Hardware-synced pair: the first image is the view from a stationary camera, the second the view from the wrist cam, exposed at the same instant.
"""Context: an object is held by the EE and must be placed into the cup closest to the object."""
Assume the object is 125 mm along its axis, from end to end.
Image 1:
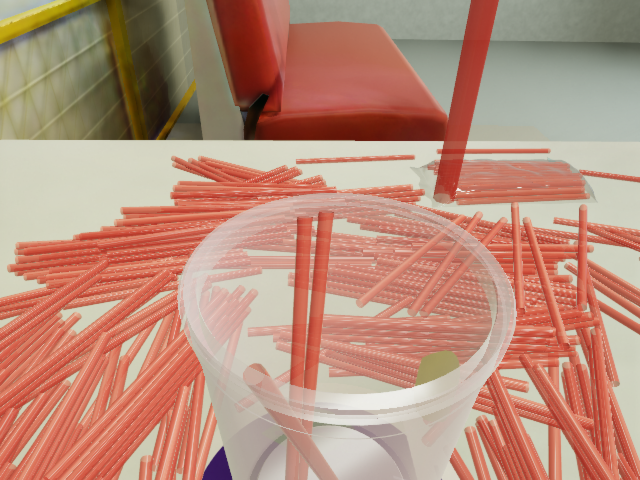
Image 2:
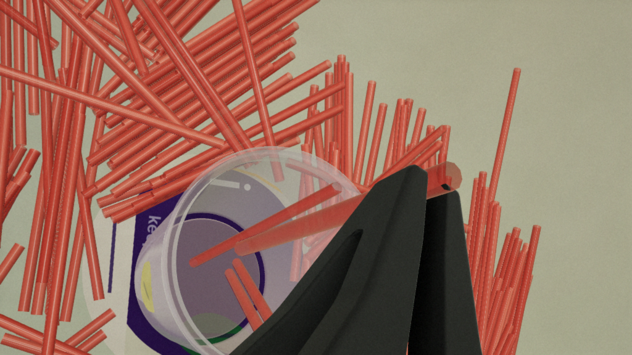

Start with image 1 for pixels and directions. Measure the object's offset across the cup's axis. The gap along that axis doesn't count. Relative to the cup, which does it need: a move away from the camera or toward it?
toward

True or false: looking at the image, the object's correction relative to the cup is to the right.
False
